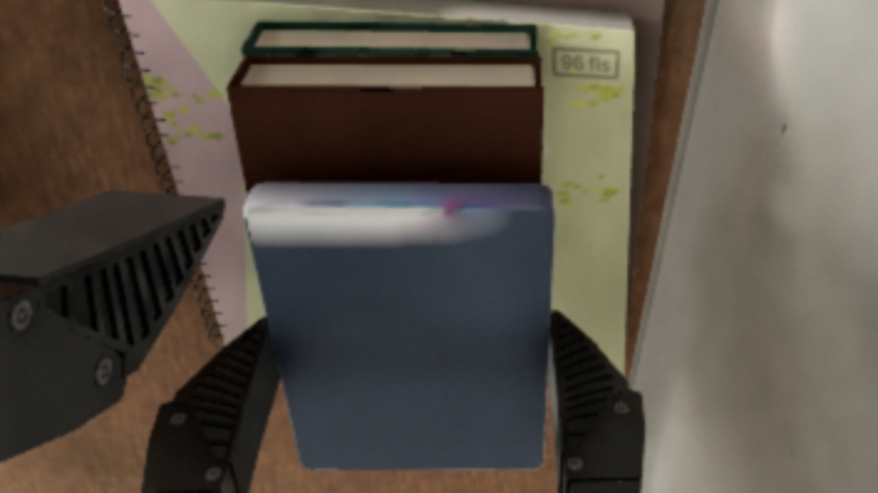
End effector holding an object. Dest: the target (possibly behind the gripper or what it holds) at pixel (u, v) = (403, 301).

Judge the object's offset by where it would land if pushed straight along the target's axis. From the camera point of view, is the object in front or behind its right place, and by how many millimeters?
Behind, 5.4 mm
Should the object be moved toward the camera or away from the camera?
toward the camera
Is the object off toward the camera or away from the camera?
away from the camera
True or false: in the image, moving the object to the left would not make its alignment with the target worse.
True
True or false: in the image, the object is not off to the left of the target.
True
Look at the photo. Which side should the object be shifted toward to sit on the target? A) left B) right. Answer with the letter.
A
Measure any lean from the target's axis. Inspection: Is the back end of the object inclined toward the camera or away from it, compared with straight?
The back end is inclined 4° away from the camera.
